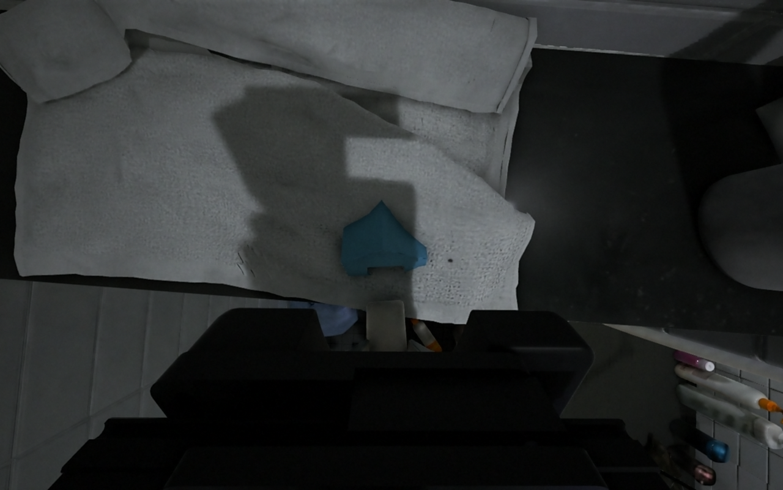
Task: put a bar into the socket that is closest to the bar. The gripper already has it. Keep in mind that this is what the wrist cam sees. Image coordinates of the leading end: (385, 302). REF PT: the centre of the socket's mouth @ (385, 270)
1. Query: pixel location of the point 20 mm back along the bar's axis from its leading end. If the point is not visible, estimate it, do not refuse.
(386, 332)
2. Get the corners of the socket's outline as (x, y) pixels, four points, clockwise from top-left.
(364, 267), (404, 265), (404, 273), (367, 275)
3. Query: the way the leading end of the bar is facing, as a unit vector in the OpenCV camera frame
[-0.06, -0.86, 0.50]
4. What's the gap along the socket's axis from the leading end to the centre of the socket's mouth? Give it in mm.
22 mm
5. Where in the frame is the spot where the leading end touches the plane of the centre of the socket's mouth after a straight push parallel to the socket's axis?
(384, 273)
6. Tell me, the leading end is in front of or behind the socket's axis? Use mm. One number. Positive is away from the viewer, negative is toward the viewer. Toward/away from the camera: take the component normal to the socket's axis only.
+6
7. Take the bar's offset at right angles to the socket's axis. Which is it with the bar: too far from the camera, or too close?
Too far from the camera, 6 mm.
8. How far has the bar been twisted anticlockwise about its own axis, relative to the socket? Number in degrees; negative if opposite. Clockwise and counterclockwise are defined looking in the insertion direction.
+3
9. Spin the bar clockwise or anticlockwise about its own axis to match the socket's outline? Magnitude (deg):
3° clockwise
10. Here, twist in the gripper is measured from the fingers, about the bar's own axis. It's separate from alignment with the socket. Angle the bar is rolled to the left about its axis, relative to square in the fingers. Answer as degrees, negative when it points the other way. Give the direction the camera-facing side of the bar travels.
+6
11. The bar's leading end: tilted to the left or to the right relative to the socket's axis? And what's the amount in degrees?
1° left
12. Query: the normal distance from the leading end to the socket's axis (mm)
6
